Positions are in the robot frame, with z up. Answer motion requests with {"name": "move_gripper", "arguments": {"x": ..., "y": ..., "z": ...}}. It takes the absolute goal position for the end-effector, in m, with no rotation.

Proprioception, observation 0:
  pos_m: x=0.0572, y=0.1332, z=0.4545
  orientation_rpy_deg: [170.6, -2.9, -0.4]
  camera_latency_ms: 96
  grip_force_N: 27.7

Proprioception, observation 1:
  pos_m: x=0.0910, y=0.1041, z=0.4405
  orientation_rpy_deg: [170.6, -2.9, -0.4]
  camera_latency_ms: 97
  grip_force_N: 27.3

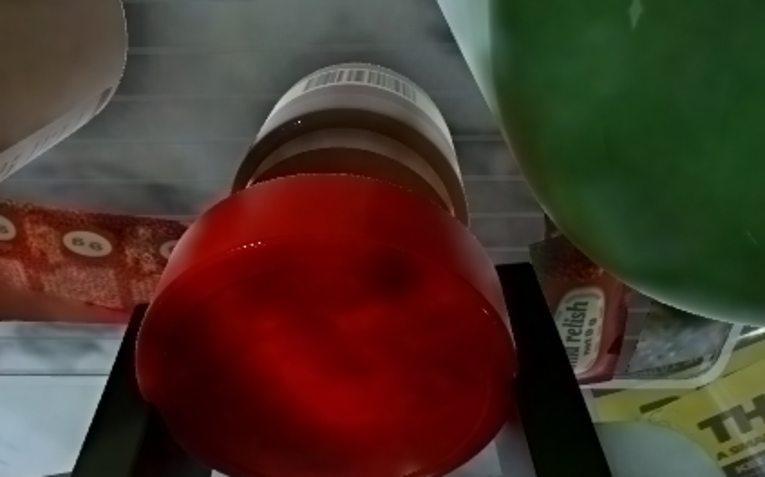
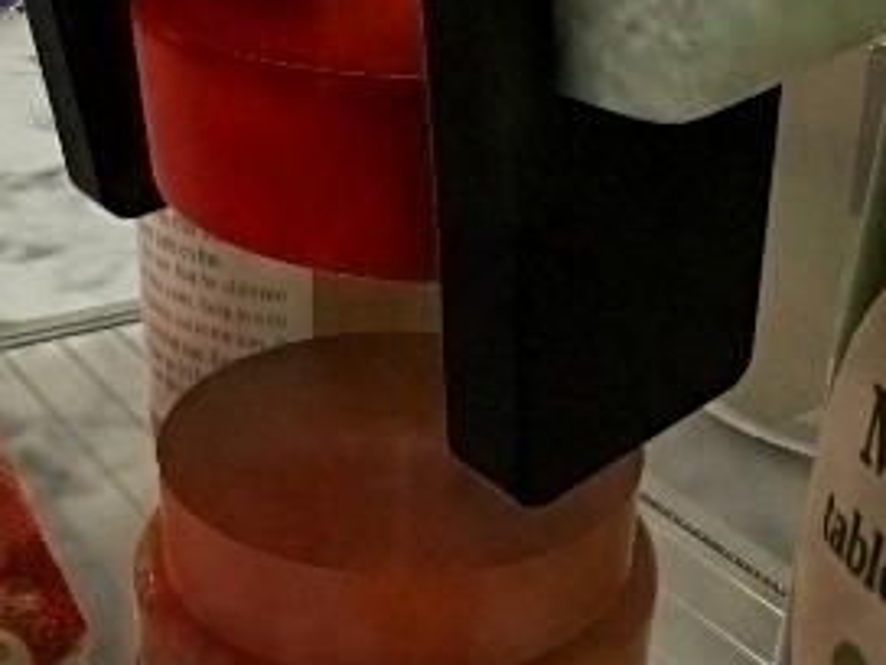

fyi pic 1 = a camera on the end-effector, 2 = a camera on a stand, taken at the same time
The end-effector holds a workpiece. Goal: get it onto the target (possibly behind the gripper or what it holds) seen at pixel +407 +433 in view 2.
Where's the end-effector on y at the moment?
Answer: 0.1041

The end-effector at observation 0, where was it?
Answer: x=0.0572, y=0.1332, z=0.4545
